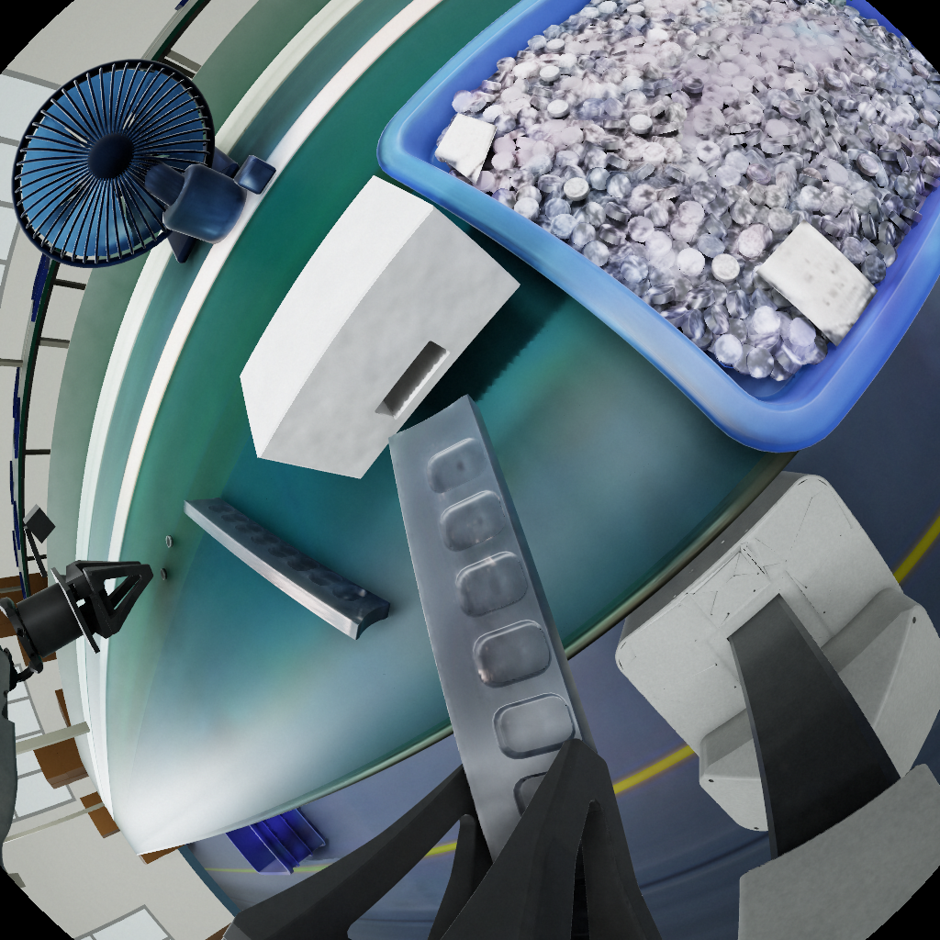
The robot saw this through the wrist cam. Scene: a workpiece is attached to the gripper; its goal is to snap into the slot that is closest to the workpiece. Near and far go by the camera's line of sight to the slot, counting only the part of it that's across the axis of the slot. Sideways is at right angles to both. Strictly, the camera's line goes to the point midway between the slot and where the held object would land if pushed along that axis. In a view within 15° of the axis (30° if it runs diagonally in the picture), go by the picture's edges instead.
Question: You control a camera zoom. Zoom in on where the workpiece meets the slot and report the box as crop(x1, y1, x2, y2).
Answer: crop(200, 310, 740, 850)
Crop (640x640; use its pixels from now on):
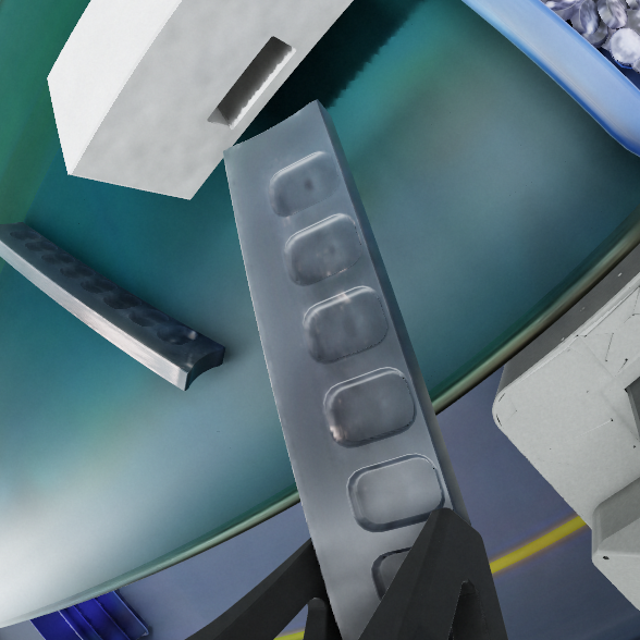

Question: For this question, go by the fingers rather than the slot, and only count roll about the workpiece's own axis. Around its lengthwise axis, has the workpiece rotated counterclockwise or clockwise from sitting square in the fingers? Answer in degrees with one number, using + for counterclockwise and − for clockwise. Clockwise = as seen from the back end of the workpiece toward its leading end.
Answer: -15.9

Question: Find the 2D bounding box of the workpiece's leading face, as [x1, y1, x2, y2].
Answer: [221, 97, 331, 164]

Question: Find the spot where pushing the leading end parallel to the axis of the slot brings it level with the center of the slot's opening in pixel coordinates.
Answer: (247, 92)

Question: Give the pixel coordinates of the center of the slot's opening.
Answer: (251, 85)

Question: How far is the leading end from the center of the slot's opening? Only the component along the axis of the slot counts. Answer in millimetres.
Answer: 21 mm

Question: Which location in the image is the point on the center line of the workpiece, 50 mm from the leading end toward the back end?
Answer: (317, 283)

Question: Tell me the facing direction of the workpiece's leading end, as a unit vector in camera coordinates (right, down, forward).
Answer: [-0.25, -0.81, 0.53]

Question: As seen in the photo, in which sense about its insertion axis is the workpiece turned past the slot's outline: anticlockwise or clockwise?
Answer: clockwise

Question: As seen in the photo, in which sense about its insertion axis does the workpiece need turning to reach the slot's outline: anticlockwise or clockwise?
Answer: anticlockwise

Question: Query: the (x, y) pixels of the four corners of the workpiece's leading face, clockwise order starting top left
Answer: (221, 150), (317, 97), (331, 115), (239, 164)

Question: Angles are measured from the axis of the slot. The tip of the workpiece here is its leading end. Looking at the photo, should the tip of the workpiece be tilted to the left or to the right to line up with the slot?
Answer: To the left.

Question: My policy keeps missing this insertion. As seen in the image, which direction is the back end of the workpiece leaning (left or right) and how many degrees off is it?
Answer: Left, 15.1 degrees

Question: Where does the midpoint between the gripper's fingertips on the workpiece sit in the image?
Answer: (390, 537)

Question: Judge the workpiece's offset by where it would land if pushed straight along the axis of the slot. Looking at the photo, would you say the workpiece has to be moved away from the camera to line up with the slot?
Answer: No

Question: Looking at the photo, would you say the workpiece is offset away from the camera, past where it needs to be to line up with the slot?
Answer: Yes

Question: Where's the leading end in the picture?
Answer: (276, 132)

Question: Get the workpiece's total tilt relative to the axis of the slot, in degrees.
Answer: 15.2°
